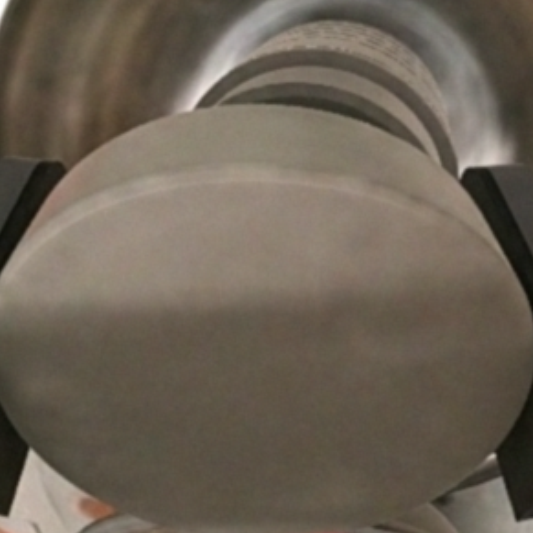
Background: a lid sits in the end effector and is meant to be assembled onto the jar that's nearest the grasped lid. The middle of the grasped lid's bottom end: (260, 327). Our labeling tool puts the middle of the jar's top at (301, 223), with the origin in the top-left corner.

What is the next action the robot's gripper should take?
Tilt the lid's rear end 13° left and 3° toward the camera, pivoting on its leading end. Move the lid 1.9 mm away from the camera. Then slide it straight on.

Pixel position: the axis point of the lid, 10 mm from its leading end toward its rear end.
(259, 397)

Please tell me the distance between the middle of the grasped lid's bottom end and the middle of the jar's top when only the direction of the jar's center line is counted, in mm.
29.4 mm

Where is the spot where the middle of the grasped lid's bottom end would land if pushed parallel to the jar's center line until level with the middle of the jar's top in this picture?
(304, 212)
